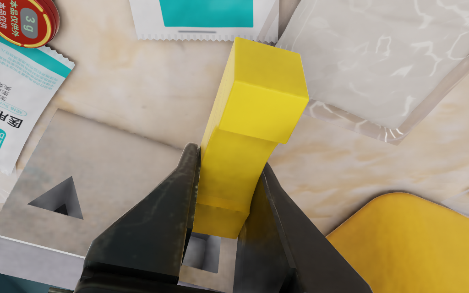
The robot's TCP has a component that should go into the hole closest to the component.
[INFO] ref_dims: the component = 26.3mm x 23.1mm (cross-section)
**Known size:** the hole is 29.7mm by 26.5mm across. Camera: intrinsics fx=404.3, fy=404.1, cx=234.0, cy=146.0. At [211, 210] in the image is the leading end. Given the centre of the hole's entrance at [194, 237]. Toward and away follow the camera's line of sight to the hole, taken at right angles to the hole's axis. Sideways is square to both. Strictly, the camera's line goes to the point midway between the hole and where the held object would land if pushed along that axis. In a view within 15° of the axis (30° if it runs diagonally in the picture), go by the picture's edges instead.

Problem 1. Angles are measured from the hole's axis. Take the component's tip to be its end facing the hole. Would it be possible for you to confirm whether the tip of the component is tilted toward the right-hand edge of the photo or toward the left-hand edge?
It is tilted toward the right-hand edge.
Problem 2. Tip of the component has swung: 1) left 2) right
2
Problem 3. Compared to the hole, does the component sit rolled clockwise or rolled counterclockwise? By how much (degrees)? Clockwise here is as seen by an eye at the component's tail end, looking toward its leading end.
2 degrees counterclockwise
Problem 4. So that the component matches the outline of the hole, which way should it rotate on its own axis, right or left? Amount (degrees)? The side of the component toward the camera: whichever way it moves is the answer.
2 degrees left
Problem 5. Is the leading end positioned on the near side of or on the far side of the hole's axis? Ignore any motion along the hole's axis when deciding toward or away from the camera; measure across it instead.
Far side
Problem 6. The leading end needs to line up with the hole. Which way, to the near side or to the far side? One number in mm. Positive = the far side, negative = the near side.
-2
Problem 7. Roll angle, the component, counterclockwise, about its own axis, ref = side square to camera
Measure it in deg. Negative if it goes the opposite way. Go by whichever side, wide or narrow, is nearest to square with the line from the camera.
15
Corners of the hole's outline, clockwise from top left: [172, 203], [222, 218], [217, 274], [161, 259]
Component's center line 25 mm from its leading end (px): [226, 173]
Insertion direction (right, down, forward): [-0.41, 0.62, 0.67]
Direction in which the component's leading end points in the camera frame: [-0.28, 0.69, 0.66]
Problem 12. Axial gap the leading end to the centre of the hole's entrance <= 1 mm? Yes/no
No
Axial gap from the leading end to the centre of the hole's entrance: 20 mm
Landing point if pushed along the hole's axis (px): [195, 232]
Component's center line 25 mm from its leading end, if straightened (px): [234, 177]
